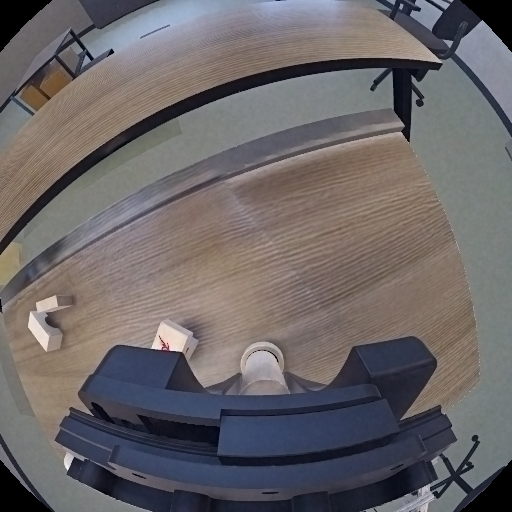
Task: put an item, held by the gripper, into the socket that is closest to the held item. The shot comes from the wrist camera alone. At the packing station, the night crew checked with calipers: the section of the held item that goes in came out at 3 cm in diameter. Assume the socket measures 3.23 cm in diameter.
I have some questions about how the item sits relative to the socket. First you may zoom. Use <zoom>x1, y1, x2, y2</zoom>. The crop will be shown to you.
<zoom>210, 320, 320, 430</zoom>
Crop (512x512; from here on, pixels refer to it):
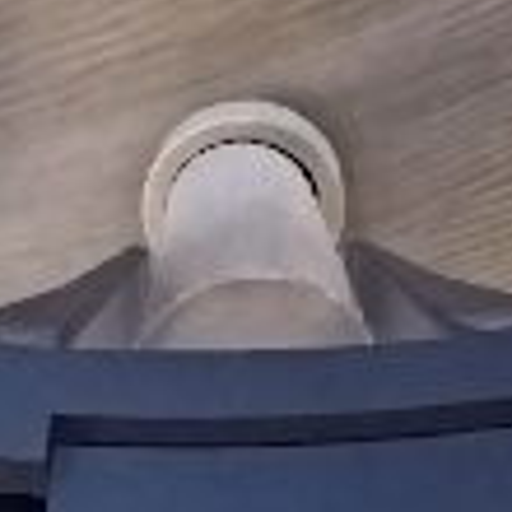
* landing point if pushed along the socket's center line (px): [241, 205]
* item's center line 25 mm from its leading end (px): [243, 245]
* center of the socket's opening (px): [242, 212]
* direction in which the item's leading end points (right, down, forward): [0.01, 0.24, 0.97]
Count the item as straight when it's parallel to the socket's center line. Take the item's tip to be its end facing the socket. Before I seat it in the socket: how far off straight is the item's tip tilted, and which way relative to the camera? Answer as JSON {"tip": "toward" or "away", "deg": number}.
{"tip": "away", "deg": 7}
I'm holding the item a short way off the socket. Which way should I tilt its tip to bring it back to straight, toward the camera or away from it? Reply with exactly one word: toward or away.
toward
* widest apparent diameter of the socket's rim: 162 px
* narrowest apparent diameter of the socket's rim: 144 px
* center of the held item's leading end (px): [240, 212]
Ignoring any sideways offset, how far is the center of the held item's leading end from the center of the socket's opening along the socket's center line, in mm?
Can't tell exactly at this size: roughly 2 to 25 mm. A closer look would help.
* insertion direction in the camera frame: [0.06, 0.12, 0.99]
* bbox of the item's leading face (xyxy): [166, 142, 314, 280]
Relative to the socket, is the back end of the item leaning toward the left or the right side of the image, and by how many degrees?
Toward the right side, 2 degrees
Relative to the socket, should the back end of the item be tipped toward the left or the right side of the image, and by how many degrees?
Toward the left side, 2 degrees
